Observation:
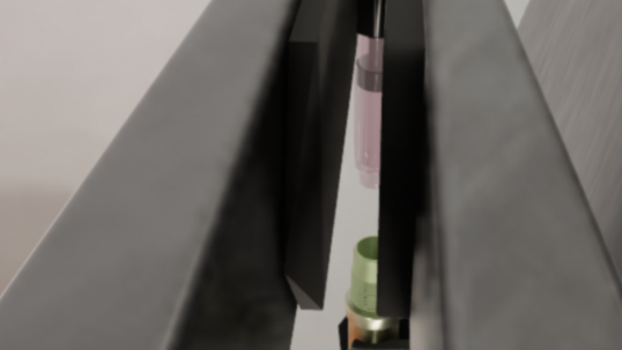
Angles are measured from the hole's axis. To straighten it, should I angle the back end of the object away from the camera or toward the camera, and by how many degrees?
Away from the camera, 13 degrees
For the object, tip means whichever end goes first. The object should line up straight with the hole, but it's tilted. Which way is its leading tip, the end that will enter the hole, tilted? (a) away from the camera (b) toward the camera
a
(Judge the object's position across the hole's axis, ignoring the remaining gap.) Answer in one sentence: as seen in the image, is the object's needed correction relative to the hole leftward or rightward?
Its needed correction is rightward.
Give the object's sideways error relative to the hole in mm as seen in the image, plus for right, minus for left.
-0.6 mm
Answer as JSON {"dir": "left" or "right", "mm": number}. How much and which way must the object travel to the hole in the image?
{"dir": "right", "mm": 0.6}
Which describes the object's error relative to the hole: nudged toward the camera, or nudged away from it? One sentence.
It's nudged toward the camera.
